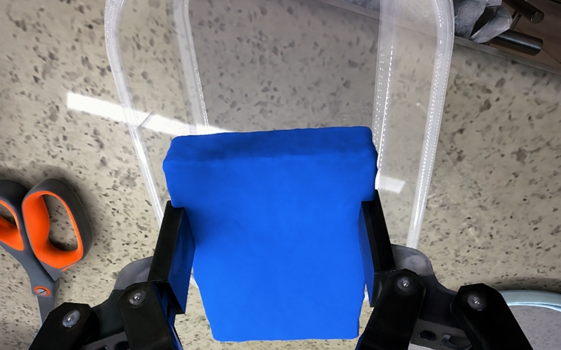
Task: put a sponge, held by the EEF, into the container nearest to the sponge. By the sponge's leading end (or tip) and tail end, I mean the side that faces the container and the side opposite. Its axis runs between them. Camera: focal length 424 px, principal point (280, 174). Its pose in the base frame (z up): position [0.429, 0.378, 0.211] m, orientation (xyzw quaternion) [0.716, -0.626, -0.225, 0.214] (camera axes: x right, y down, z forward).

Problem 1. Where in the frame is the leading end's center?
(279, 237)

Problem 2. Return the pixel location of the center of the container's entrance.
(283, 172)

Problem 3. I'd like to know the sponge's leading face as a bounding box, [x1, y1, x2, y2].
[170, 123, 372, 313]

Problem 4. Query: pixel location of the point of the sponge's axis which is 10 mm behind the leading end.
(279, 254)

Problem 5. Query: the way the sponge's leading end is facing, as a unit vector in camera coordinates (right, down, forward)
[0.03, -0.61, 0.79]

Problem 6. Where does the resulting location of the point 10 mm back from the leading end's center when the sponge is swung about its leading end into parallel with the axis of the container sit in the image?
(278, 253)

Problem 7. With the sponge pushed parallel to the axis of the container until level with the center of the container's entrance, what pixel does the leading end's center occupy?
(281, 215)

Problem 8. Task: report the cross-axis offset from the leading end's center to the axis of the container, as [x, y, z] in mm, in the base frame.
[25.0, 2.1, 0.0]

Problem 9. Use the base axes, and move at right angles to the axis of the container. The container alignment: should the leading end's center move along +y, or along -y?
+y

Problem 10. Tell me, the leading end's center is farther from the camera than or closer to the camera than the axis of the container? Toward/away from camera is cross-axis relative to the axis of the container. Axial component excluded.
farther

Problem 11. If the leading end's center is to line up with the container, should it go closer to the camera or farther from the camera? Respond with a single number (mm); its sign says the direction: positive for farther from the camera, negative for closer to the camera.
-25.0

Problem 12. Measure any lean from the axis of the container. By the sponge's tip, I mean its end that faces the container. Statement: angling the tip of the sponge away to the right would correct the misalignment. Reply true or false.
true

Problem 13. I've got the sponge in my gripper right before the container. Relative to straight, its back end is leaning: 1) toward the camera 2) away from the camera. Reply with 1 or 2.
2

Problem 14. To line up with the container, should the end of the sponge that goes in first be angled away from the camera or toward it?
away

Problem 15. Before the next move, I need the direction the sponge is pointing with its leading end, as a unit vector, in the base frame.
[0.03, 0.03, -1.00]
